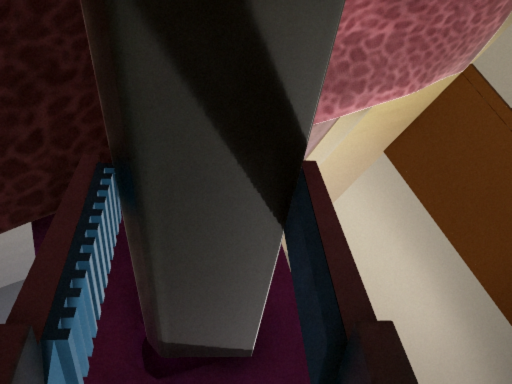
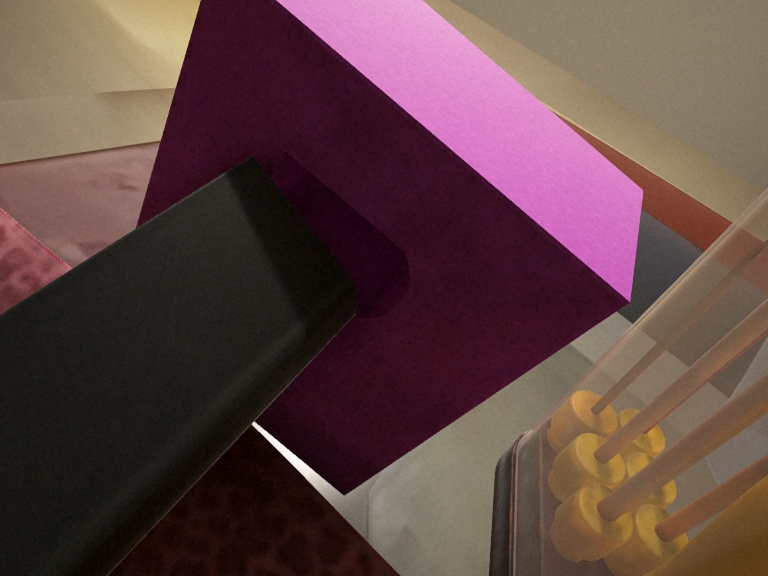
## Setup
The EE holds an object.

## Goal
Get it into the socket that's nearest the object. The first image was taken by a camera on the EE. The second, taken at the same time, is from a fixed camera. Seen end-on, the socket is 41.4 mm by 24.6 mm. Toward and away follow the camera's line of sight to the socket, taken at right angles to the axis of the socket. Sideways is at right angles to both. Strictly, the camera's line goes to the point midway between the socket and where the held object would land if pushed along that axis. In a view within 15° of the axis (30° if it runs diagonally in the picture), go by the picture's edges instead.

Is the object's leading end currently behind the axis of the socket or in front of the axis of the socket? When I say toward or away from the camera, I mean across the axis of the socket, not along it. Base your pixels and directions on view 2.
Behind
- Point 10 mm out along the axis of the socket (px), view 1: (185, 334)

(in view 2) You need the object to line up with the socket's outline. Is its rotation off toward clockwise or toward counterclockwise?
It's off toward clockwise.

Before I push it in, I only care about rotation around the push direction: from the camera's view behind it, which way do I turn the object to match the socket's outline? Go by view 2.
Counterclockwise

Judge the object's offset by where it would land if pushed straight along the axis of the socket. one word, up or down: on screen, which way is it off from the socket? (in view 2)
up
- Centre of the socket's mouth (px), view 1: (186, 337)
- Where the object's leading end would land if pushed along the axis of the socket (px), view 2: (312, 232)
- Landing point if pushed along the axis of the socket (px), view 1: (199, 331)
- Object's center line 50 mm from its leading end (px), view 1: (201, 265)
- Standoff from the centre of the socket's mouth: 8.9 mm
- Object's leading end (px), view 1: (199, 328)
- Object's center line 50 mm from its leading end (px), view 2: (97, 413)
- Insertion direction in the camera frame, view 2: [0.41, -0.52, 0.75]
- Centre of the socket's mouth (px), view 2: (332, 246)

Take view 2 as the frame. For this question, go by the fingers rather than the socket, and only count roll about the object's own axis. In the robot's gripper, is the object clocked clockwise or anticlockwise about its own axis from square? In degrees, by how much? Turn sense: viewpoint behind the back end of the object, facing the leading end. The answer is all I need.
Clockwise, 0.2°

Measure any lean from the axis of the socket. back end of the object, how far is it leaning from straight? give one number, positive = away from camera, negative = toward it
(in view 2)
+13.2°
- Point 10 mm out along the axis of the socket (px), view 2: (311, 266)
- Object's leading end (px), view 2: (292, 250)
